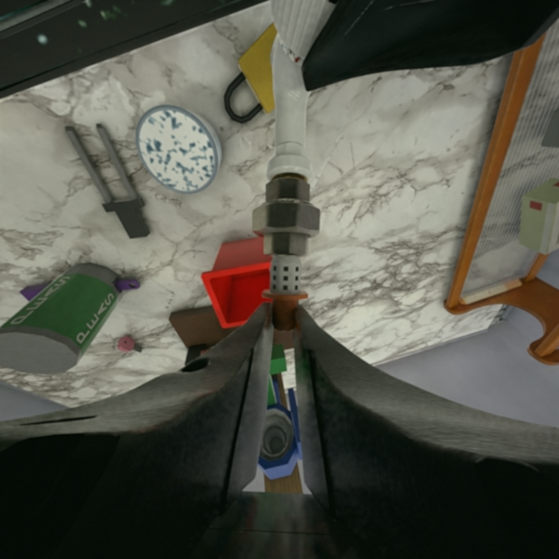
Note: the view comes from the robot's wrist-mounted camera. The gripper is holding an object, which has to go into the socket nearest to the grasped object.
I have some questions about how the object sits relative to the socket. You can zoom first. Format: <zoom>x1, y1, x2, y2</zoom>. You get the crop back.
<zoom>220, 220, 340, 340</zoom>
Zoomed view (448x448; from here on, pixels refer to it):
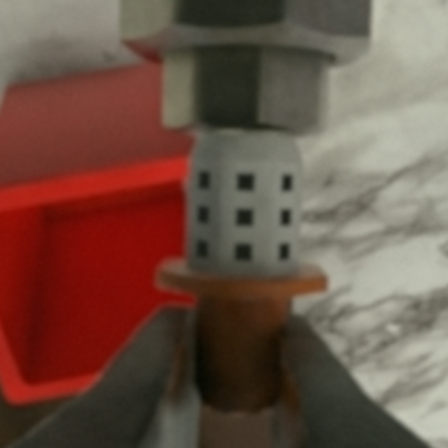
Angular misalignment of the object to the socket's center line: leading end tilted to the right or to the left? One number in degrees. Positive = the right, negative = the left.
1
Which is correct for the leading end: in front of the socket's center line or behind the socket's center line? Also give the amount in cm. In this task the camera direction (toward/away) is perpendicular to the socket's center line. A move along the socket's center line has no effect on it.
Unclear from this view: somewhere between 1.80 cm in front and 0.50 cm behind. I'd look again from closer, or from another side.
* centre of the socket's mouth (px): (246, 134)
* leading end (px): (246, 134)
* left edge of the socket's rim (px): (189, 132)
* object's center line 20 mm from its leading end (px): (242, 264)
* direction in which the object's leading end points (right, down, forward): [0.03, -1.00, -0.09]
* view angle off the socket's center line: 87°
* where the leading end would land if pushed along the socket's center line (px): (246, 130)
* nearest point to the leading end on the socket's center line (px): (246, 137)
